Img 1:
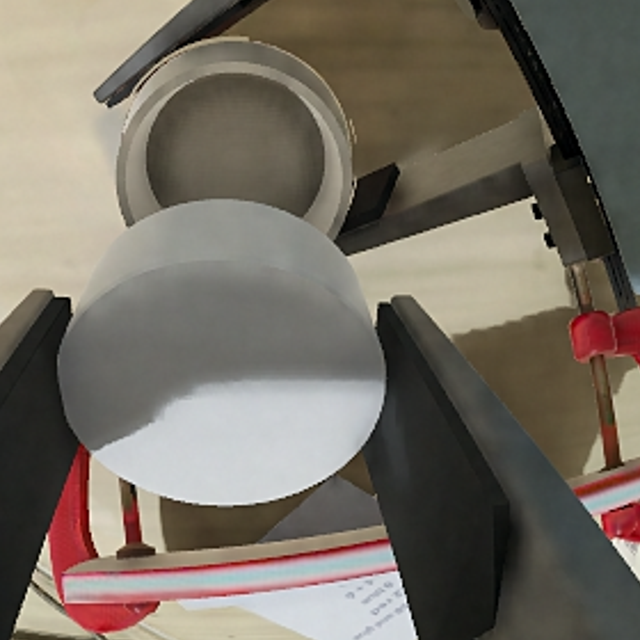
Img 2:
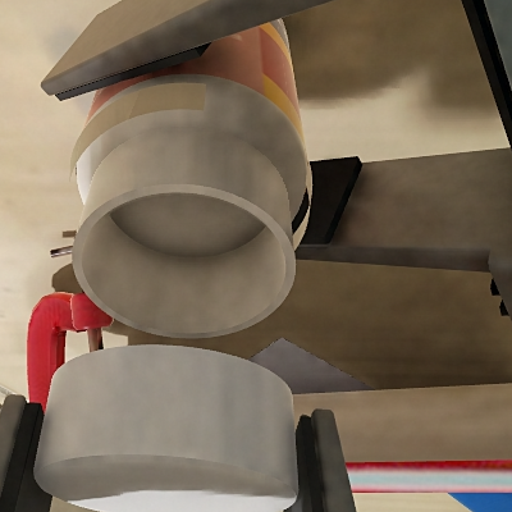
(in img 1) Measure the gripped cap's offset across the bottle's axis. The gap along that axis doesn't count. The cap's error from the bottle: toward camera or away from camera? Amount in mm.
Away from camera, 24.6 mm.
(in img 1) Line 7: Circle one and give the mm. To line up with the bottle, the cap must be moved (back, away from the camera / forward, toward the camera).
Forward, toward the camera, 24.6 mm
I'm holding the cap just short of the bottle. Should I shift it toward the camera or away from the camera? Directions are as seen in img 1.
I should shift it toward the camera.
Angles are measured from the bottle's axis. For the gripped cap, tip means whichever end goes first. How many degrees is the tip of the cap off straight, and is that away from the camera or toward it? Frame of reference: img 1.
9°, toward the camera
